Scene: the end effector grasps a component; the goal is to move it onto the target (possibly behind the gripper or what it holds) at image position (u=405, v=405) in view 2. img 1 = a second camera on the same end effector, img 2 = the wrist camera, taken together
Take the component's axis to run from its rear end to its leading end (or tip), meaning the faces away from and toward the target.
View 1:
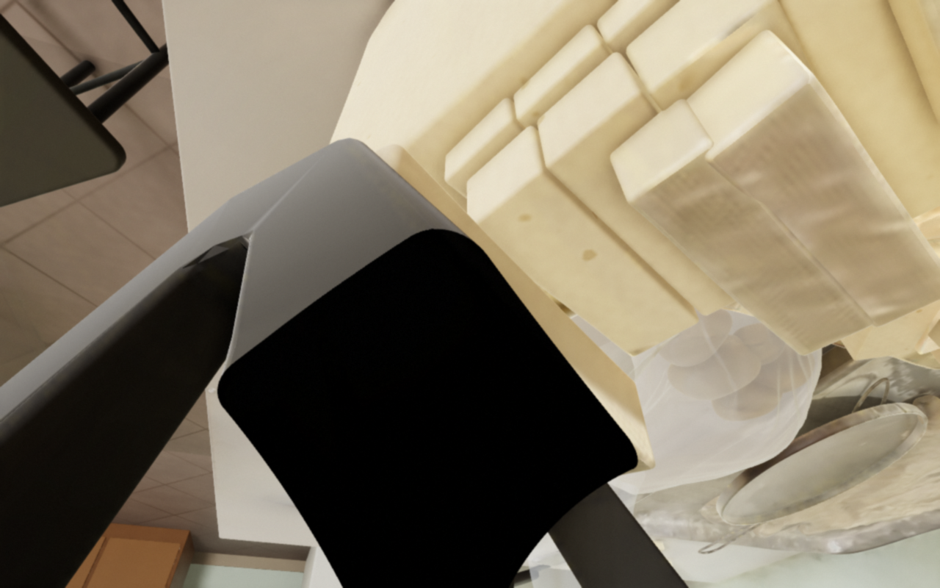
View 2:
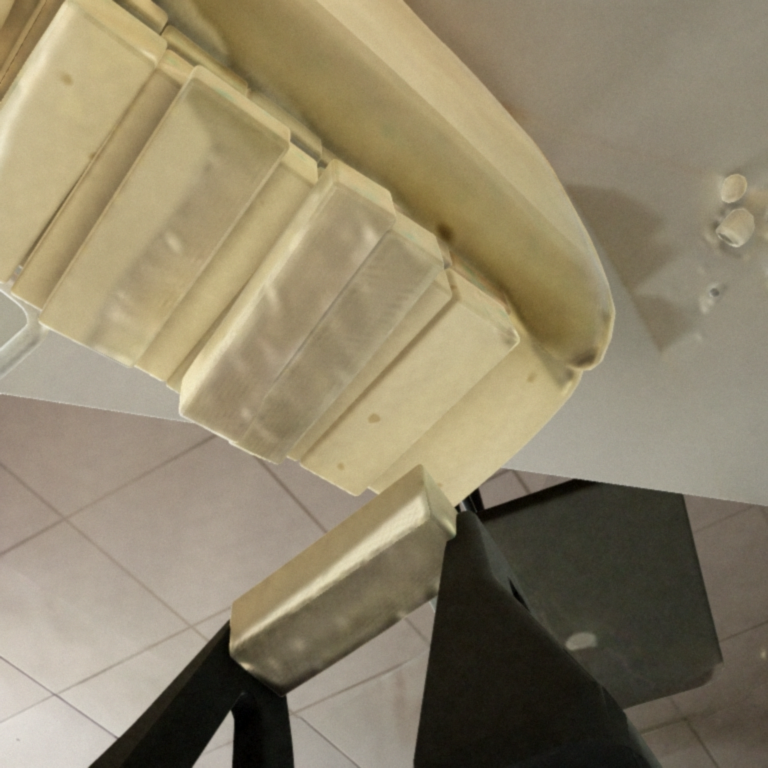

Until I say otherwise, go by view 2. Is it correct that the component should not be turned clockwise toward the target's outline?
Yes
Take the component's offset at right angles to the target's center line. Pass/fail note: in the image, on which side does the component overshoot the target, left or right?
Left
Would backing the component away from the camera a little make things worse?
Yes
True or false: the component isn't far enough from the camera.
False
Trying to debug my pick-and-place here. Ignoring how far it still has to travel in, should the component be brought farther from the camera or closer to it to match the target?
Closer
